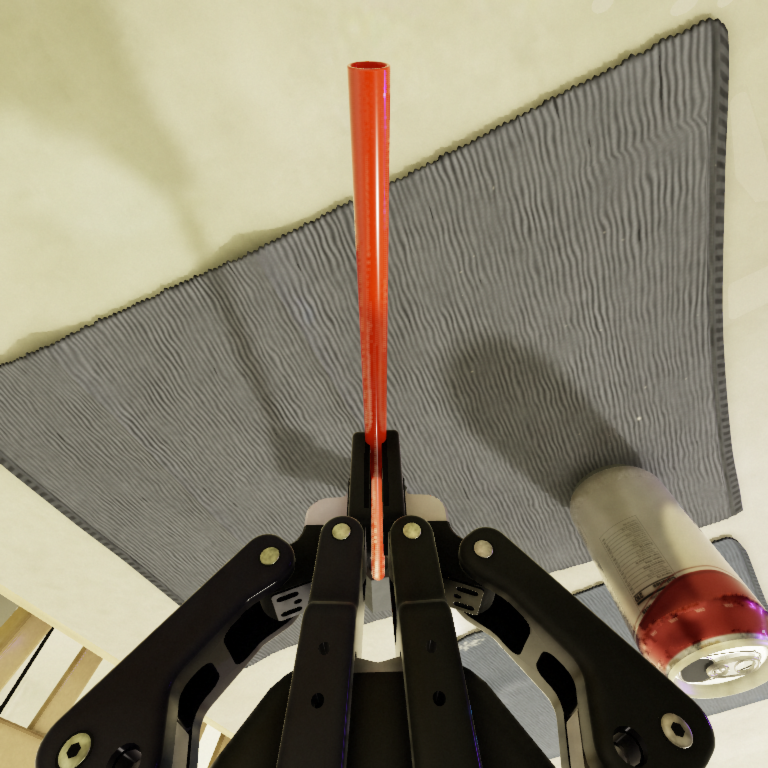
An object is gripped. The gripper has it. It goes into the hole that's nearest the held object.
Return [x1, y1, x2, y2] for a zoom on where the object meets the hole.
[320, 530, 420, 630]
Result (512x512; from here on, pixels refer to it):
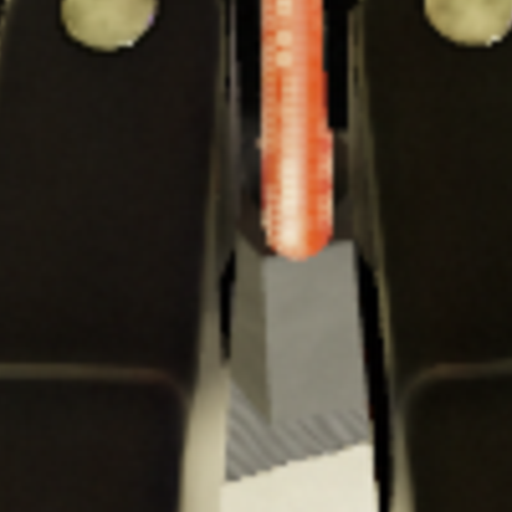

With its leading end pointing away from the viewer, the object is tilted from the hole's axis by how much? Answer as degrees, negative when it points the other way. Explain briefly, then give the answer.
Leading end at x=298, y=223
30 mm back along its center line: x=296, y=109
If it were straight, that would be at x=292, y=39
The difference has a component of 63.6 px toward the viewer
At about 8.4 px/mm, that's 63.6 / 8.4 = 7.6 mm
Its rear end leans asin(7.6 / 30) = 15° that way, so its leading end points away from the viewer
Answer: 15

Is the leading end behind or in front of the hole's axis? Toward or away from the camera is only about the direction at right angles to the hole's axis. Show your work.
Leading end at x=298, y=223, hole at x=297, y=169
Gap along the axis ≈ 3.4 mm
Pushed straight in, it lands at x=298, y=242
Its miss has a component of 73.8 px toward the viewer
Scale that way ≈ 8.02 px/mm
Offset = 73.8 / 8.02 = 9.2 mm
Answer: in front

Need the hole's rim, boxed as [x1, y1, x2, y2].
[240, 120, 354, 220]

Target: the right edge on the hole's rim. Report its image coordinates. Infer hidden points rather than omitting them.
x=354, y=166
